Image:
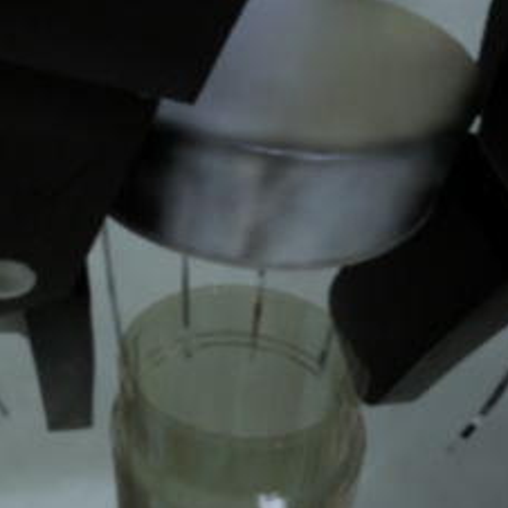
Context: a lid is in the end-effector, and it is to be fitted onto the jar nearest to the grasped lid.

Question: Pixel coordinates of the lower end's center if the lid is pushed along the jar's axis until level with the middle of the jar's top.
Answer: [233, 353]

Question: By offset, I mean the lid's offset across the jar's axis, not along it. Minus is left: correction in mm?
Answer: 0.9 mm

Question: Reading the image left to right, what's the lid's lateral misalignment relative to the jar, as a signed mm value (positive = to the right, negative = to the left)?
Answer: -0.9 mm

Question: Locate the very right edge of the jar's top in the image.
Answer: [368, 362]

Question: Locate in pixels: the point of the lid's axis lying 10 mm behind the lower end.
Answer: [263, 70]

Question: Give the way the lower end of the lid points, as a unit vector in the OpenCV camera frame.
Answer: [-0.04, 0.69, 0.72]

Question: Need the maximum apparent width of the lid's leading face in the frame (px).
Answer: 370

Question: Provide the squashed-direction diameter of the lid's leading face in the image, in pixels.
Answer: 202

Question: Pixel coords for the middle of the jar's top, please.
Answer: [239, 350]

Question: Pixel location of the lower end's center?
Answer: [247, 148]

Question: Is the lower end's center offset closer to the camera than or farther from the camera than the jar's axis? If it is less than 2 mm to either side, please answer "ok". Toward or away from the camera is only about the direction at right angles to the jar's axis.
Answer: ok

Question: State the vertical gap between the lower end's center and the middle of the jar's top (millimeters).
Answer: 33.5

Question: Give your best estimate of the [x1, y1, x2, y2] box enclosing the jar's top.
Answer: [118, 283, 367, 445]

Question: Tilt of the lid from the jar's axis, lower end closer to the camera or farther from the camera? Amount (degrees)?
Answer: 12° farther

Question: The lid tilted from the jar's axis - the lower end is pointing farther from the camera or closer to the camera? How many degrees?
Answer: 12° farther
